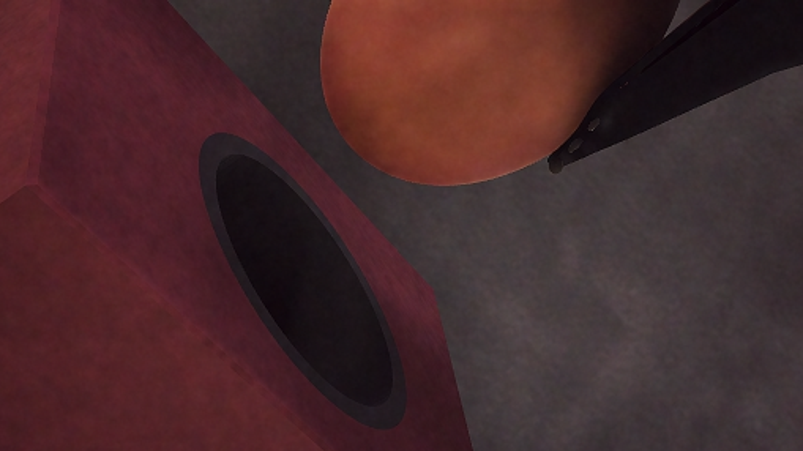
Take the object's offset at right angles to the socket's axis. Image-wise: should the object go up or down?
Down

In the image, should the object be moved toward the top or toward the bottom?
Bottom

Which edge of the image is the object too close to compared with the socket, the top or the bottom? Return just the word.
top

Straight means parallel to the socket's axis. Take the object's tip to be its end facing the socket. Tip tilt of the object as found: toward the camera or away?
As found, the tip is tilted 14° toward the camera.

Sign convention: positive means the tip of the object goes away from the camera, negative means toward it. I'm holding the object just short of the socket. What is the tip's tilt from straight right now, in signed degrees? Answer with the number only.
-14

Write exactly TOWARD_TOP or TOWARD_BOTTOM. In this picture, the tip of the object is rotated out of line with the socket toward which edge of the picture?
TOWARD_BOTTOM

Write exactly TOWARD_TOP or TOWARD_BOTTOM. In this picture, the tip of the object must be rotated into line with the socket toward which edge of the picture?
TOWARD_TOP

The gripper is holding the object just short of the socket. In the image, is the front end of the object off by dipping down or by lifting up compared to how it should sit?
down
